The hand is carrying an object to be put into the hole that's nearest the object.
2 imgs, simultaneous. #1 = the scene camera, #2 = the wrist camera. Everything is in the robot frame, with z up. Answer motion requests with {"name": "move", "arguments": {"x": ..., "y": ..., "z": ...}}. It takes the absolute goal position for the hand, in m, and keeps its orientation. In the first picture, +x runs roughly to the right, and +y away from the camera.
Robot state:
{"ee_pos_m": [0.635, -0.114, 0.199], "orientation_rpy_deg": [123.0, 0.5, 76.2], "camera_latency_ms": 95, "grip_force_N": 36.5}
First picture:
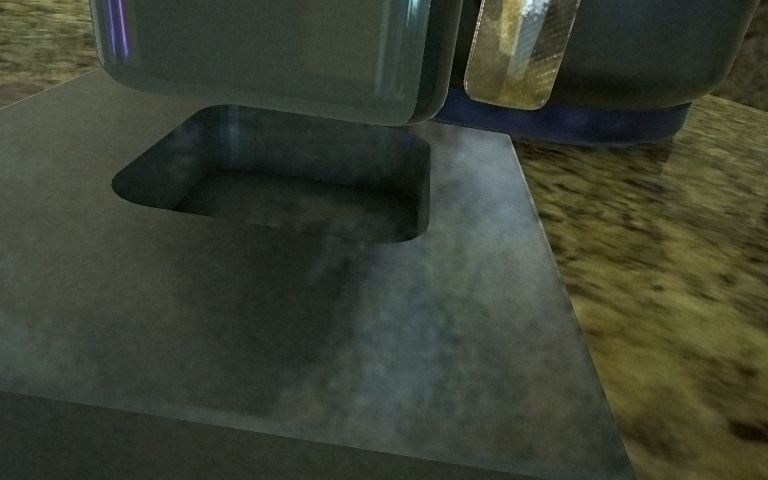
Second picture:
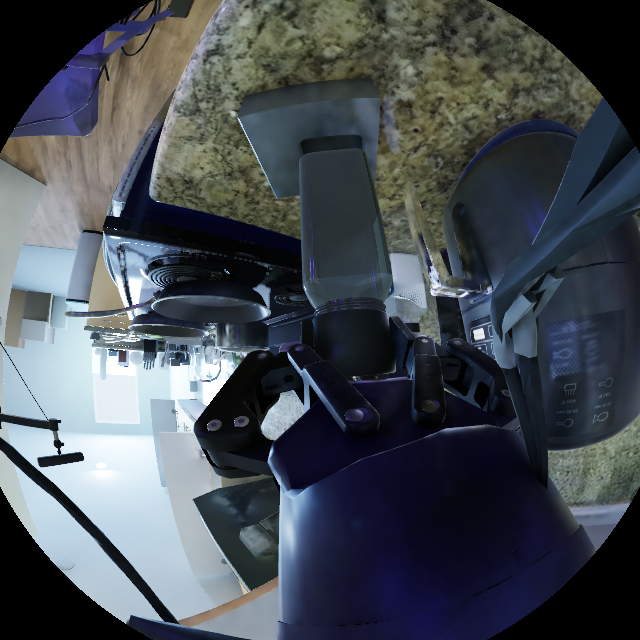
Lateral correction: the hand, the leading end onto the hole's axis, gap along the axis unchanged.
{"name": "move", "arguments": {"x": 0.635, "y": -0.114, "z": 0.199}}
